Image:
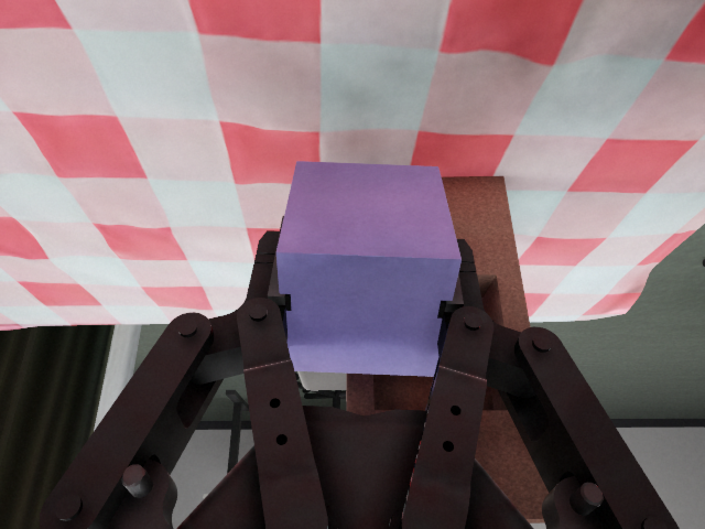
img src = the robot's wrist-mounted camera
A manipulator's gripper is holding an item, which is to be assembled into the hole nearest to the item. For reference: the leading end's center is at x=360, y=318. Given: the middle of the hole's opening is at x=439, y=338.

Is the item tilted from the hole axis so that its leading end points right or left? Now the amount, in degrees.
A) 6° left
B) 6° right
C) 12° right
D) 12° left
B
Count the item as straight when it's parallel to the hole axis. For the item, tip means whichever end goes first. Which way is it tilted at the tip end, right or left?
right
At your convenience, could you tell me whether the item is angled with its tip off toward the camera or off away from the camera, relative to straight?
Toward
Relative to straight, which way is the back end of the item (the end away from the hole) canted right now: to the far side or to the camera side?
Far side
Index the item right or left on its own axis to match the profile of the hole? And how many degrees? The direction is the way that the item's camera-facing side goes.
2° right
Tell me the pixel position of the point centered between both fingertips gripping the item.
x=364, y=247
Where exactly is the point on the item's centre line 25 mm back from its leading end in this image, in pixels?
x=364, y=267
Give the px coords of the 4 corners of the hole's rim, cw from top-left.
x=370, y=275, x=496, y=274, x=517, y=410, x=374, y=411
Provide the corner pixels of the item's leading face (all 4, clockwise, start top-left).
x=300, y=270, x=420, y=275, x=435, y=378, x=285, y=372
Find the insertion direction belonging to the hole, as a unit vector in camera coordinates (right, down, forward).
[-0.01, 0.45, 0.89]
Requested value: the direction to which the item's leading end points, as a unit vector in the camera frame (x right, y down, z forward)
[-0.04, 0.78, 0.63]
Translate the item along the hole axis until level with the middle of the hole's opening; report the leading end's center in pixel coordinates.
x=359, y=331
